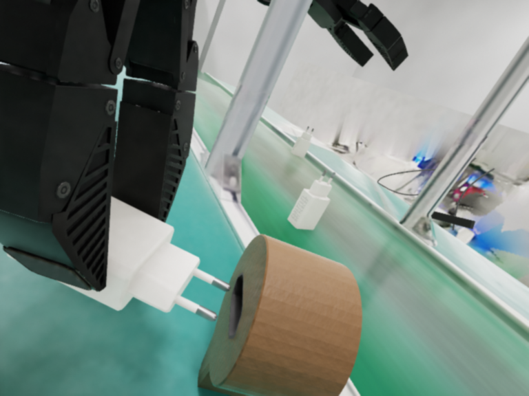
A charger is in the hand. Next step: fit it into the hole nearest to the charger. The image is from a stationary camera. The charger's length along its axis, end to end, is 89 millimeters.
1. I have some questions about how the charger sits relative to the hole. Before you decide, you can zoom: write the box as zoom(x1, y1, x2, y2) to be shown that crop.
zoom(50, 156, 290, 396)
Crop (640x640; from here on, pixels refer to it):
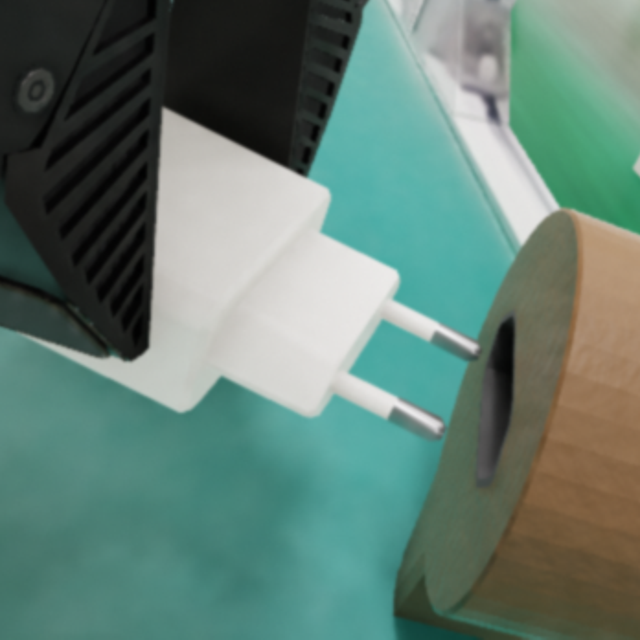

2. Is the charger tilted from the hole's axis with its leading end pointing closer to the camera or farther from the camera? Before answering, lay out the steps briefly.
If it were straight, the charger would be seen about 79° from end-on
It's seen about 88° from end-on
Its tail end leans 88 - 79 = 9° farther from the camera, so its leading end points closer to the camera
Answer: closer

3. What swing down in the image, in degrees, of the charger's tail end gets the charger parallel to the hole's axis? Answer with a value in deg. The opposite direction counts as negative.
8

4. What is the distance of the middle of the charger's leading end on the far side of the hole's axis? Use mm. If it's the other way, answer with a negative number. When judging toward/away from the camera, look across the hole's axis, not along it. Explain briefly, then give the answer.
Leading end at (462, 392), hole at (496, 391)
Gap along the axis ≈ 4.9 mm
Pushed straight in, it lands at (490, 400)
Its miss has a component of 3.4 px farther from the camera
Scale that way ≈ 1.35 px/mm
Offset = 3.4 / 1.35 = 2.5 mm
Answer: 2.5
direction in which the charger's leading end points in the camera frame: [0.90, 0.44, 0.00]
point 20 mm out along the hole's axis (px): (382, 354)
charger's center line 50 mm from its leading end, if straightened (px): (162, 296)
